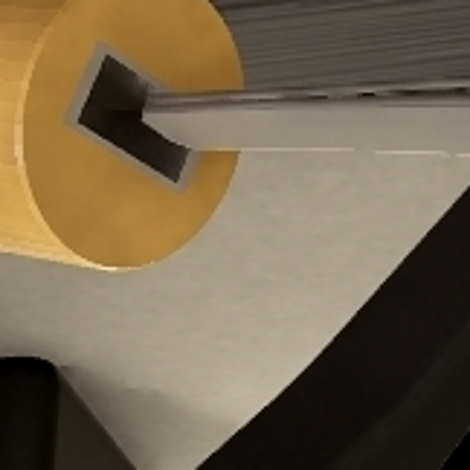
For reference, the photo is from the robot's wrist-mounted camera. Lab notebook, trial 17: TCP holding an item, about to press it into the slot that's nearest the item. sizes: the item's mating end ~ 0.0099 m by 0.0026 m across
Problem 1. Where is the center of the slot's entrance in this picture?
[142, 120]
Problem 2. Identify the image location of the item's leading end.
[159, 122]
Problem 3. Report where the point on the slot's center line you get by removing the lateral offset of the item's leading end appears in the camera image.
[147, 120]
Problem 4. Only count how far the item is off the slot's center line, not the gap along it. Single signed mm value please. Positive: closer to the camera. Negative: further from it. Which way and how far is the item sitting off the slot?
-1.6
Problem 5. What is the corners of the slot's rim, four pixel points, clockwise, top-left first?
[106, 53], [202, 118], [176, 183], [76, 121]
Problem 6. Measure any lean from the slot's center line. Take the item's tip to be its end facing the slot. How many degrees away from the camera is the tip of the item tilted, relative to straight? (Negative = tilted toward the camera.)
-3°
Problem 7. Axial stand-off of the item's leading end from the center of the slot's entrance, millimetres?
0.6 mm
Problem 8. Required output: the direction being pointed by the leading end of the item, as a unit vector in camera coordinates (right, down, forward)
[-0.88, 0.04, 0.47]
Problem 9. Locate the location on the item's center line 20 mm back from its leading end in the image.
[331, 119]
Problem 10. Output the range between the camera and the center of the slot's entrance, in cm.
15.4 cm
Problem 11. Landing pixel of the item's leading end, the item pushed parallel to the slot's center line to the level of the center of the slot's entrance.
[155, 121]
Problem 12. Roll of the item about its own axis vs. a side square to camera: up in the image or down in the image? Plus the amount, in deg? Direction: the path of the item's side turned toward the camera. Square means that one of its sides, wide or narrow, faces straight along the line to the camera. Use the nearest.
27 deg up
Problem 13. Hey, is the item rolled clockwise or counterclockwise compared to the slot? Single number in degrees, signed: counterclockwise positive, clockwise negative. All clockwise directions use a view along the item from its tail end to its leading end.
-2
